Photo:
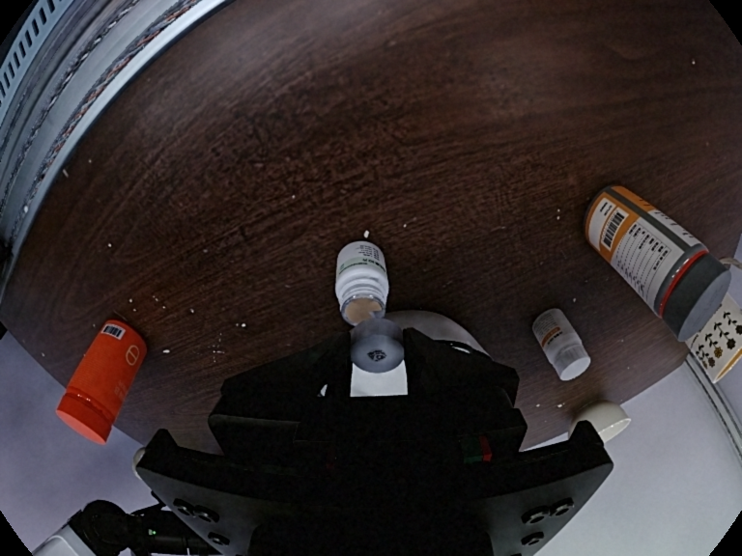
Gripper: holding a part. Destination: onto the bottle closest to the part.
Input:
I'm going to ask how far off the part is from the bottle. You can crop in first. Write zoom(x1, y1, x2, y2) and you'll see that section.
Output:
zoom(320, 230, 460, 370)
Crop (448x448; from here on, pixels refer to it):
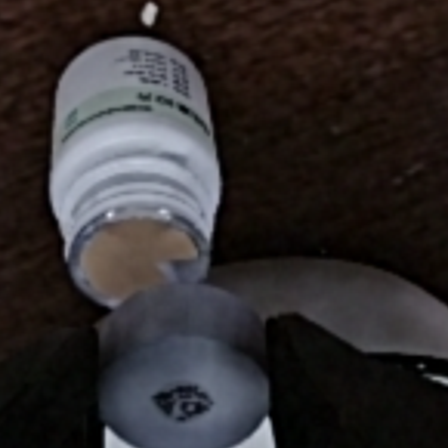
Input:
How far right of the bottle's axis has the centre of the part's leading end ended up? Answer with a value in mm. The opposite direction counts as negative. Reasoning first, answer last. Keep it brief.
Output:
Leading end at x=183, y=348, bottle at x=139, y=263
Gap along the axis ≈ 13.2 mm
Pushed straight on, it lands at x=178, y=287
Its miss has a component of 36.9 px right
Scale that way ≈ 6.3 px/mm
Offset = 36.9 / 6.3 = 5.9 mm
So: 5.9
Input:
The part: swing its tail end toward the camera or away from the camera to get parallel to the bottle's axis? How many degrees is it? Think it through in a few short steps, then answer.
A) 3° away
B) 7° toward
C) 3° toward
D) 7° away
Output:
Leading end at x=183, y=348
10 mm back along its center line: x=183, y=393
If it were straight, that would be at x=188, y=399
The difference has a component of 5.2 px toward the camera
At about 4.35 px/mm, that's 5.2 / 4.35 = 1.2 mm
Its tail end leans asin(1.2 / 10) = 7° that way, so its leading end points away from the camera
So: D
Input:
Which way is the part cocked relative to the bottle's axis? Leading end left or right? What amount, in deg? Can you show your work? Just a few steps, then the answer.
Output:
Leading end at x=183, y=348
10 mm back along its center line: x=183, y=393
If it were straight, that would be at x=188, y=399
The difference has a component of 4.9 px left
At about 6.99 px/mm, that's 4.9 / 6.99 = 0.7 mm
Its tail end leans asin(0.7 / 10) = 4° that way, so its leading end points right
So: Right, 4°
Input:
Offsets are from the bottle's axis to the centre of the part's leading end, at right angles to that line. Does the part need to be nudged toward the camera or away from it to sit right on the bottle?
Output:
Toward it
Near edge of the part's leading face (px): x=180, y=280
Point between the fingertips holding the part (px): x=184, y=362
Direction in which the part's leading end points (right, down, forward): [0.02, -0.50, 0.87]
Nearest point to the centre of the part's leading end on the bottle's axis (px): x=142, y=324
